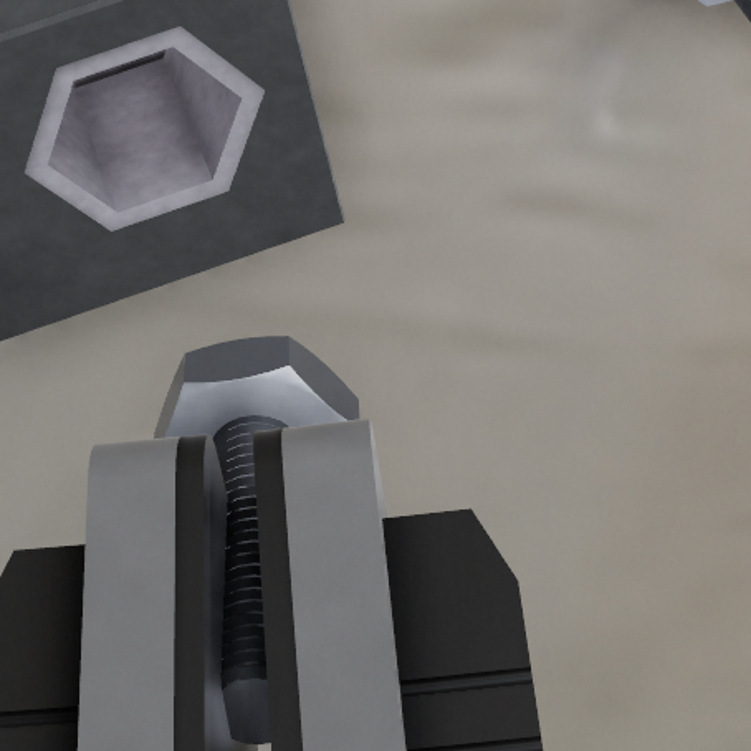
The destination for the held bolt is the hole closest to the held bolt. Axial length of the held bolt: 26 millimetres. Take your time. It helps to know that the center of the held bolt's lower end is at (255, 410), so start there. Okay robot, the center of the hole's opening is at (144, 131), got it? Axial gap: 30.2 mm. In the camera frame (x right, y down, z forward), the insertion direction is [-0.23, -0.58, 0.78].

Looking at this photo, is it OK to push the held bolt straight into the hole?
No. Swing the held bolt's back end 13° to the right and 11° further from the camera, pivoting on its leading end. Then guide it straight in.
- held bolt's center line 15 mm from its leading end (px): (256, 569)
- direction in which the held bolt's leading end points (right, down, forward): [0.04, -0.50, 0.86]
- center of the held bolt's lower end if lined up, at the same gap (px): (253, 414)
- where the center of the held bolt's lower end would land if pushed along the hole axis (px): (147, 127)
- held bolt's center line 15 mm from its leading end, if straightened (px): (322, 584)
